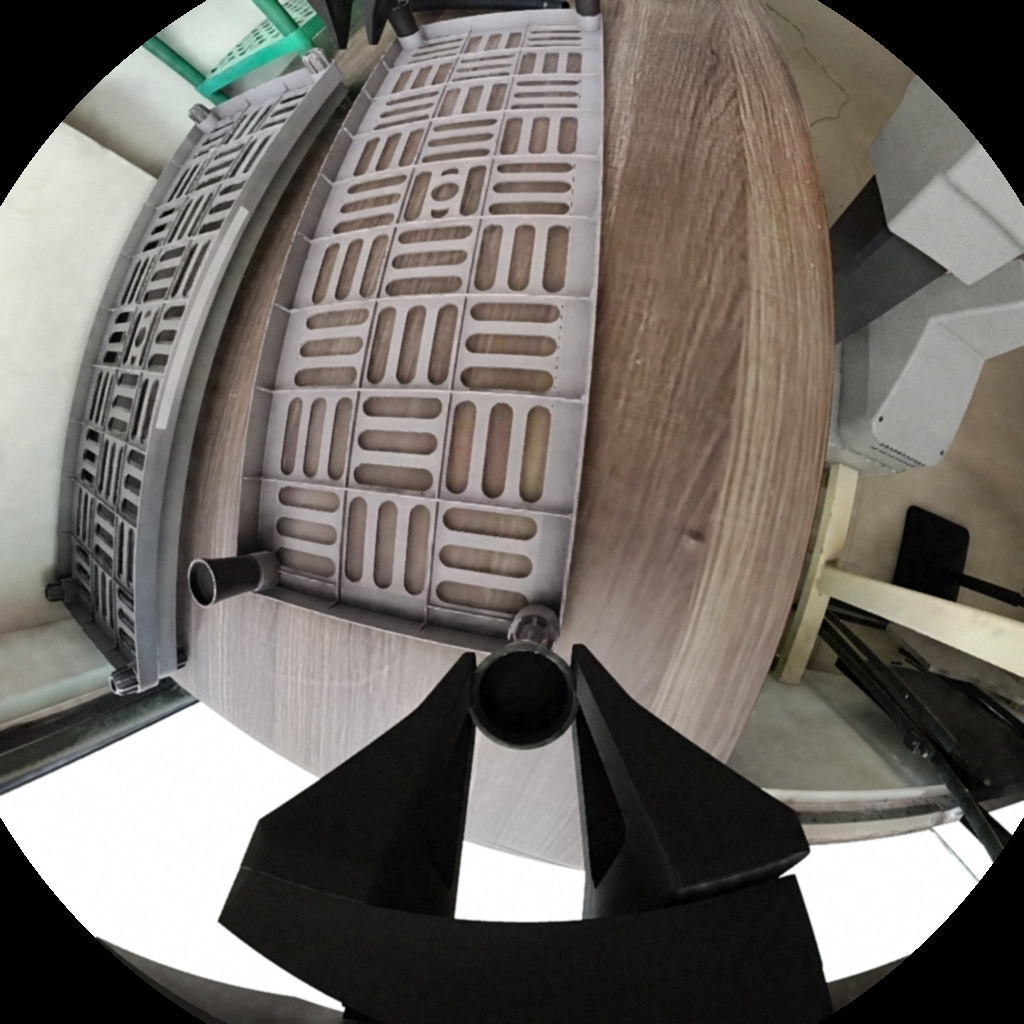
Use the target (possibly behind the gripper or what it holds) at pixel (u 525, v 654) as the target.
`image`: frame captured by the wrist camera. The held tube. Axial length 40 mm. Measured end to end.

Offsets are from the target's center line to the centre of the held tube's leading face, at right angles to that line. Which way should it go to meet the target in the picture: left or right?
Left
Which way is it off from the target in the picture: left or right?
Right
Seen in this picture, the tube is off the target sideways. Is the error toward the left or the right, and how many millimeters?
Toward the right, 2 mm
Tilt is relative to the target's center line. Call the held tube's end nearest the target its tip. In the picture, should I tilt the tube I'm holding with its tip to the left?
No
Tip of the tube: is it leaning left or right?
Left.
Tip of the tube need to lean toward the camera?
Yes
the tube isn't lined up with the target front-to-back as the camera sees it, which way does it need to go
back, away from the camera
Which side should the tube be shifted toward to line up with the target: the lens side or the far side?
the far side
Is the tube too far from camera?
No
